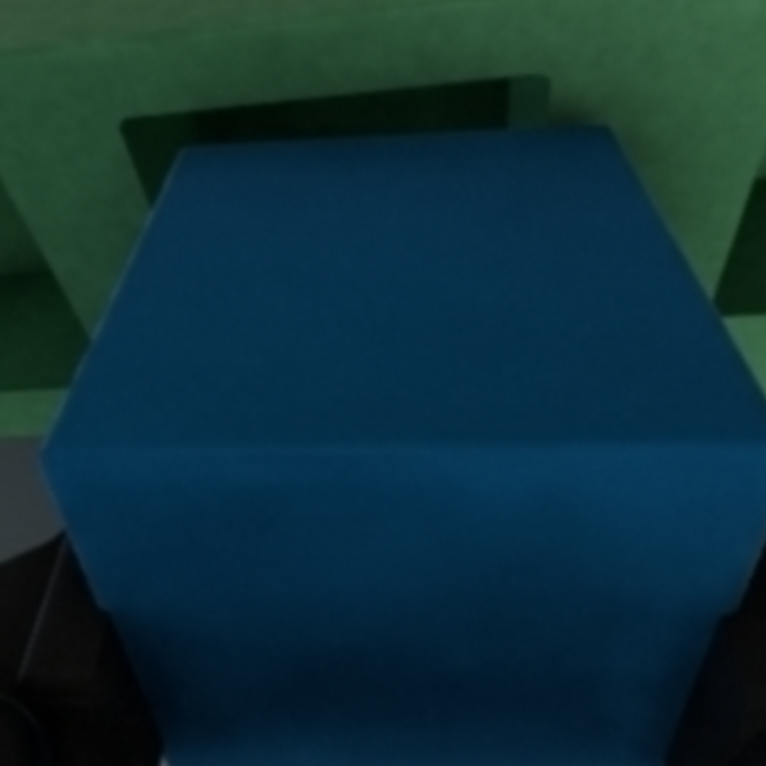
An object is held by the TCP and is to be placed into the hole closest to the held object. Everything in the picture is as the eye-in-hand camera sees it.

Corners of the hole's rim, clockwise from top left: x=115, y=118, x=552, y=71, x=525, y=362, x=217, y=380
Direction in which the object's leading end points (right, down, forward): [0.07, -0.60, 0.80]
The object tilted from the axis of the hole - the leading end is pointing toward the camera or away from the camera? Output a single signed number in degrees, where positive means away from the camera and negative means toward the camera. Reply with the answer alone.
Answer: 12
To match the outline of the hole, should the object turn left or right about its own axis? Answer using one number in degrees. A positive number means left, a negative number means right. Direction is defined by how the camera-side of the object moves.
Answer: 3
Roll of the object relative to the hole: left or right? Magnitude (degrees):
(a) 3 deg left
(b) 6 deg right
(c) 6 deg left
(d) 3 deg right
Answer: d
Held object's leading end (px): x=393, y=310
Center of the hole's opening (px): x=349, y=258
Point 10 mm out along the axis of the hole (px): x=349, y=312
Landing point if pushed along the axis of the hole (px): x=392, y=268
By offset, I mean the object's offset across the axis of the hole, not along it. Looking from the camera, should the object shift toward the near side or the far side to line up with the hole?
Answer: Near side
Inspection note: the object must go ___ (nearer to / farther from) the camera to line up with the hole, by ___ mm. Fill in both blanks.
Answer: Nearer to, 2 mm
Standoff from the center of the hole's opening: 8 mm
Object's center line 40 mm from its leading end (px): x=400, y=571
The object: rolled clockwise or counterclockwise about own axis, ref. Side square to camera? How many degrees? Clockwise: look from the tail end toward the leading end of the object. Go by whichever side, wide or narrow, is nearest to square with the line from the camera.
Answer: 0 deg
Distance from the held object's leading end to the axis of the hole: 6 mm
